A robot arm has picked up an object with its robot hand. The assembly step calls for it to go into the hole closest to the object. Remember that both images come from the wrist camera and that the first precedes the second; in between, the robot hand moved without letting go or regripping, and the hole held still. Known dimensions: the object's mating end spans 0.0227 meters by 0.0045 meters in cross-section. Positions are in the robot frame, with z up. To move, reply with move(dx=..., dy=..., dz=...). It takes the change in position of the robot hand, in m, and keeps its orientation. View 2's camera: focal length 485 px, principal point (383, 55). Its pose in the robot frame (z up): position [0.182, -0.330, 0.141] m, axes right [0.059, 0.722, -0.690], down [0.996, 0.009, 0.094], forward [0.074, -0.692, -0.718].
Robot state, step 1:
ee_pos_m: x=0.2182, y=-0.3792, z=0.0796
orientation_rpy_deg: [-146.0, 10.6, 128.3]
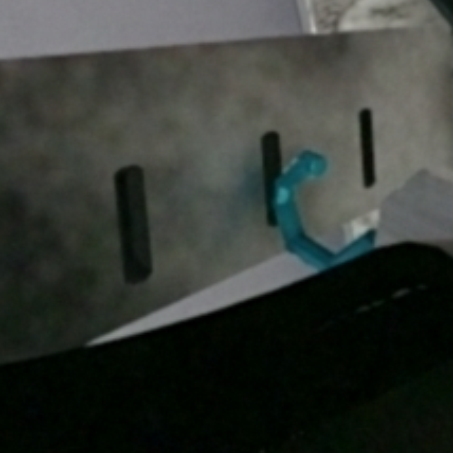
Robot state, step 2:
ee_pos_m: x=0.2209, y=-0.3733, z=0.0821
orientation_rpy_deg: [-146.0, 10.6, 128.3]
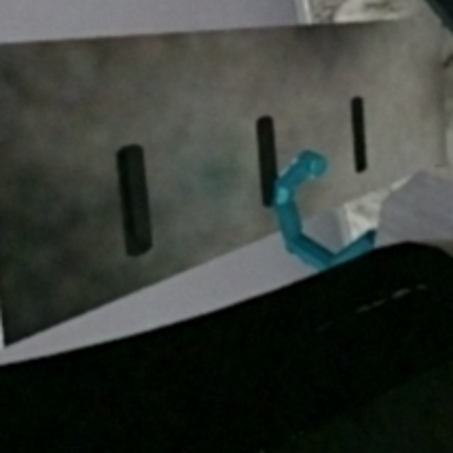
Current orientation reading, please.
[-146.0, 10.6, 128.3]
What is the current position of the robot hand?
x=0.2209, y=-0.3733, z=0.0821
